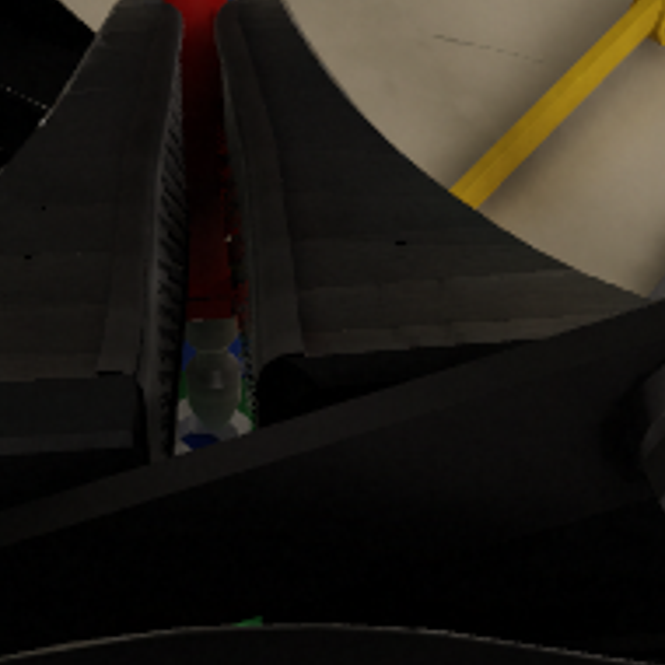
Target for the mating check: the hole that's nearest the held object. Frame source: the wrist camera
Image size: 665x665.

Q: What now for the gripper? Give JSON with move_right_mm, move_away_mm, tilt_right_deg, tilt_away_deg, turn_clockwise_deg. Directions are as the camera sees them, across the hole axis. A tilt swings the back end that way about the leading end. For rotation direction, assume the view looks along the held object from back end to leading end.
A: {"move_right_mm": -0.4, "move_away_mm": 0.0, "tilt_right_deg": 13, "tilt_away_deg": 4, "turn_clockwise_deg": 0}
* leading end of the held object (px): (215, 421)
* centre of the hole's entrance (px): (208, 434)
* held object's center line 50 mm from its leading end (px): (196, 25)
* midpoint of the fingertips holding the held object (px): (201, 87)
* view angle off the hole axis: 48°
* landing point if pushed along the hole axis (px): (212, 435)
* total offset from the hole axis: 0.4 mm
